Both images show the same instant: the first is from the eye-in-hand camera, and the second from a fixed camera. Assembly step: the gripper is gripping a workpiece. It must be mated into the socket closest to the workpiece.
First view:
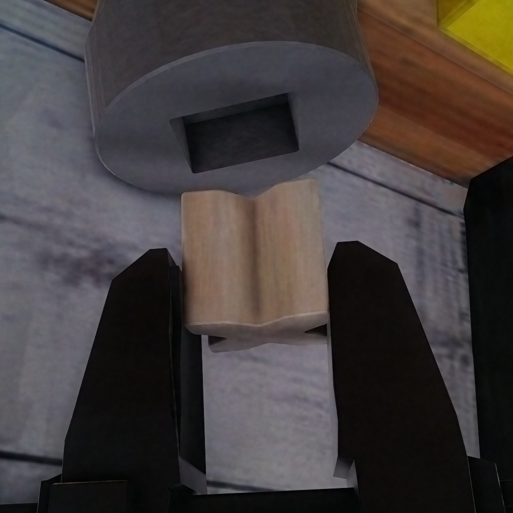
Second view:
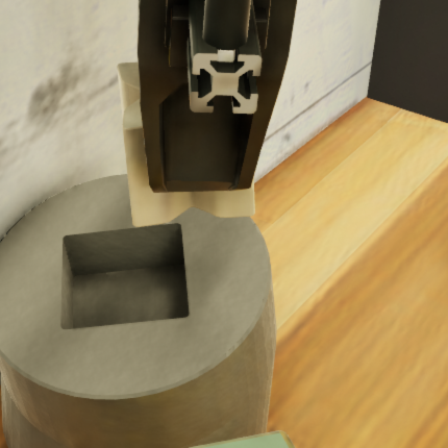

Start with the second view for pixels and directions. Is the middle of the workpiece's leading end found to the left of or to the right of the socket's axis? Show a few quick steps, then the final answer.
Leading end at (188, 186), socket at (123, 274)
Gap along the axis ≈ 26.6 mm
Pushed straight in, it lands at (201, 269)
Its miss has a component of 77.6 px to the right
Scale that way ≈ 4.43 px/mm
Offset = 77.6 / 4.43 = 17.5 mm
Final answer: Right
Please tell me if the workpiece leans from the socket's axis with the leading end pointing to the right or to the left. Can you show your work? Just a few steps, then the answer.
Leading end at (188, 186)
10 mm back along its center line: (185, 147)
If it were straight, that would be at (183, 151)
The difference has a component of 3.5 px to the right
At about 4.9 px/mm, that's 3.5 / 4.9 = 0.7 mm
Its rear end leans asin(0.7 / 10) = 4° that way, so its leading end points to the left
Final answer: Left
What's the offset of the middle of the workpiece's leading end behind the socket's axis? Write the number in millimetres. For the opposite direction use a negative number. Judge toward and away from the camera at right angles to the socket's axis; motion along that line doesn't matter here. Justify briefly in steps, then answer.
The second view: leading end at (188, 186), socket at (123, 274)
The first view: leading end at (257, 212), socket at (239, 136)
Let g be the gap along the axis, d the offset away from the second view's camera, and s the offset to the right in the second view
s ≈ 17.5 mm
In the second view it looks 15.0 mm out along the axis: 0.66 g + 0.75 d - 0.04 s = 15.0
In the first view it looks 0.5 mm across the axis (right is positive): -0.99 d - 0.12 s = 0.5
Solving: g = 26.8 mm, d = -2.6 mm
Final answer: -2.6
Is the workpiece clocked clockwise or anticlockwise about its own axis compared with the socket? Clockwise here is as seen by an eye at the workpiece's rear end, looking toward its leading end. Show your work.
Across its leading end, its midline runs from (129, 191) to (247, 180)
Matched to the socket, that would run from (129, 190) to (247, 182)
So it's rolled about 3° anticlockwise
Final answer: Anticlockwise
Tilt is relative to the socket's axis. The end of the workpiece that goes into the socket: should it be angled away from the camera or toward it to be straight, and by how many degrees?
Away from the camera, 7°
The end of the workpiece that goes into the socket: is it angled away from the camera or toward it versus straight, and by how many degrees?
Toward the camera, 7°
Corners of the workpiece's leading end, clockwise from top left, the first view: (179, 191), (317, 176), (323, 230), (209, 241)
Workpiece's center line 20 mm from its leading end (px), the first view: (262, 312)
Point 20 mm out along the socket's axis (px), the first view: (255, 214)
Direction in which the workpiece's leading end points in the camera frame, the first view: [-0.05, -0.94, 0.34]
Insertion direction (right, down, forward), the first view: [-0.19, -0.94, 0.30]
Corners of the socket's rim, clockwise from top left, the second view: (62, 235), (182, 222), (189, 317), (59, 330)
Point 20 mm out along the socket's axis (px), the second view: (109, 214)
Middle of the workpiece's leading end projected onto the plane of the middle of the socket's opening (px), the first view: (233, 95)
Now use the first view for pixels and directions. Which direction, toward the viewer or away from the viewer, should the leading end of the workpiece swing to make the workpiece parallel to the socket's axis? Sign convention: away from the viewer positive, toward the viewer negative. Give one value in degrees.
-3
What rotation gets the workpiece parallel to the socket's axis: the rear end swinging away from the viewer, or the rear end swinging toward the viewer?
Away
